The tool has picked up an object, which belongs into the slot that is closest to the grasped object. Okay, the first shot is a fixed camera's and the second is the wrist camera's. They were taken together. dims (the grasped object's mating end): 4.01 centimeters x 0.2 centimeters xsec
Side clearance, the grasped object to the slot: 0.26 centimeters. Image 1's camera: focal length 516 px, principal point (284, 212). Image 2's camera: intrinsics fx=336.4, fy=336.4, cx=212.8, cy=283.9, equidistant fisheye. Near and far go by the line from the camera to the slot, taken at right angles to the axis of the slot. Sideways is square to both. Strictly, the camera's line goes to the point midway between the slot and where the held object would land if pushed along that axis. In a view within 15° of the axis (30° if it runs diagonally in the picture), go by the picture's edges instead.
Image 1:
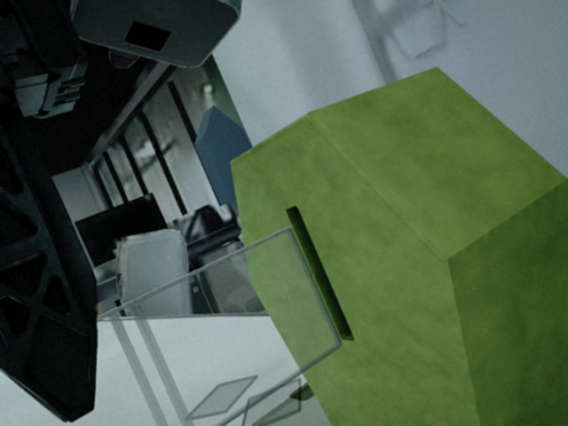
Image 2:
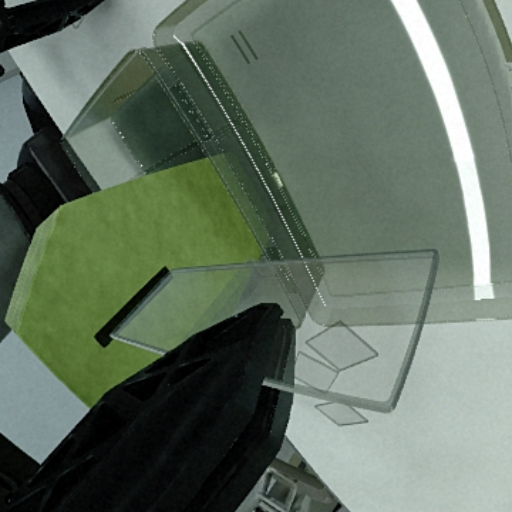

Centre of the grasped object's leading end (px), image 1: (315, 286)
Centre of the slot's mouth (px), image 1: (319, 274)
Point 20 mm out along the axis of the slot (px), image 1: (268, 304)
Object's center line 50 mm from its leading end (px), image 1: (170, 369)
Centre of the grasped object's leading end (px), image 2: (142, 301)
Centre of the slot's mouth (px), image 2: (135, 305)
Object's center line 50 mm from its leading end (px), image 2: (219, 307)
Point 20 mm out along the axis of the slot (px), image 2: (159, 307)
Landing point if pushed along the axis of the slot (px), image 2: (139, 301)
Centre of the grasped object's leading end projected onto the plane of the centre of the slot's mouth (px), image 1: (322, 281)

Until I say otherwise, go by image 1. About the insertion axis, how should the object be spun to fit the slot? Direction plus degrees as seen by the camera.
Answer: CW 2°

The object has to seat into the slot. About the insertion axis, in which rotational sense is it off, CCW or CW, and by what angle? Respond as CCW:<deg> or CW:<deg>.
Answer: CCW:2

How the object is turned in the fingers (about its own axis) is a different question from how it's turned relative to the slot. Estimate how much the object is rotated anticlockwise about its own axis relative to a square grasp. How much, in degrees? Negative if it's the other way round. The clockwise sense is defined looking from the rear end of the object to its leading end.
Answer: 1

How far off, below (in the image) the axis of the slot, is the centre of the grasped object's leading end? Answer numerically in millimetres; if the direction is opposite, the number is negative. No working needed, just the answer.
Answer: 2.4

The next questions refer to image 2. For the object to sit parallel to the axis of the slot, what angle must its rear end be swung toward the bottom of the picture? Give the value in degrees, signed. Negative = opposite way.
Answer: 0
